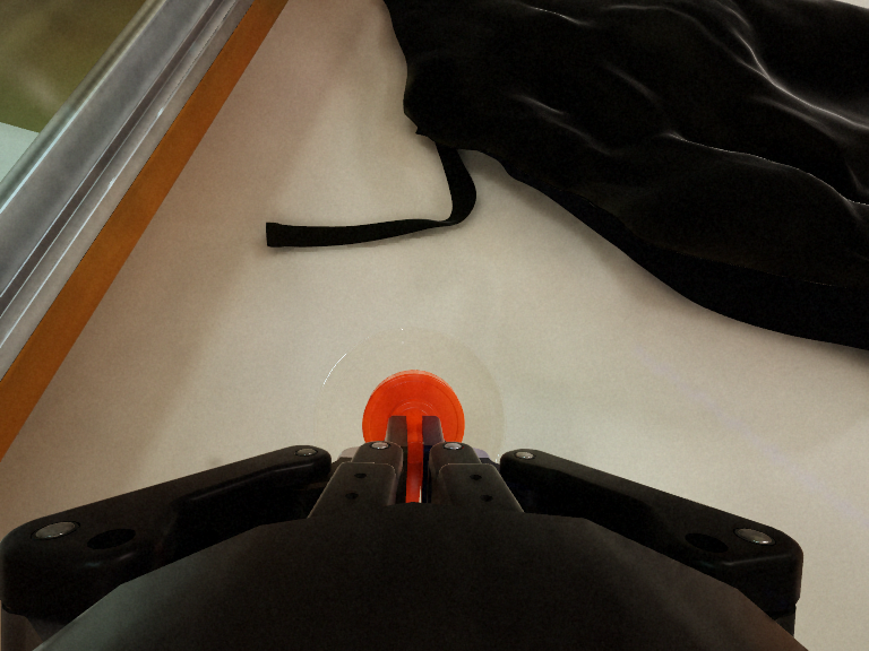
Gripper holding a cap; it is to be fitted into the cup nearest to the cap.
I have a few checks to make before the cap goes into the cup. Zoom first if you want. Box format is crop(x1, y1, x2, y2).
crop(230, 250, 590, 610)
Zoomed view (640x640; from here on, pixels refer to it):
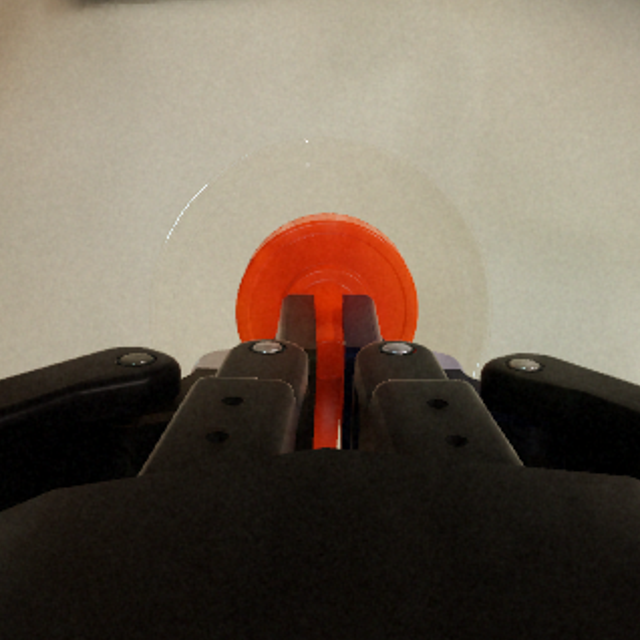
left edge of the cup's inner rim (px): (155, 295)
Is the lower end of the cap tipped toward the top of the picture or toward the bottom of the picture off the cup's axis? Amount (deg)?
up, 20°
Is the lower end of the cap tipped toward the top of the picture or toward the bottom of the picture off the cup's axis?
up
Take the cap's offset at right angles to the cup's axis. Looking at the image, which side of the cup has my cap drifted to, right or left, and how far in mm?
Right, 1.1 mm
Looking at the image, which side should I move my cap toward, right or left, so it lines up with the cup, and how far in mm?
Left, 1.1 mm
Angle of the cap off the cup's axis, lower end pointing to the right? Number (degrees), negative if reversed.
0
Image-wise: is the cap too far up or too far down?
Too far down
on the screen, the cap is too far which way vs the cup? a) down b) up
a
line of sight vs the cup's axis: 9°
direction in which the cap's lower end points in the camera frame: [-0.06, 0.01, 1.00]
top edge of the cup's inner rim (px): (325, 142)
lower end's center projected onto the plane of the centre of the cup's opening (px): (326, 317)
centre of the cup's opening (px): (322, 296)
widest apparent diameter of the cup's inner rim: 334 px
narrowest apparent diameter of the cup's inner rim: 327 px
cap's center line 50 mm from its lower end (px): (329, 363)
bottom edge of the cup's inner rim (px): (319, 476)
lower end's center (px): (326, 304)
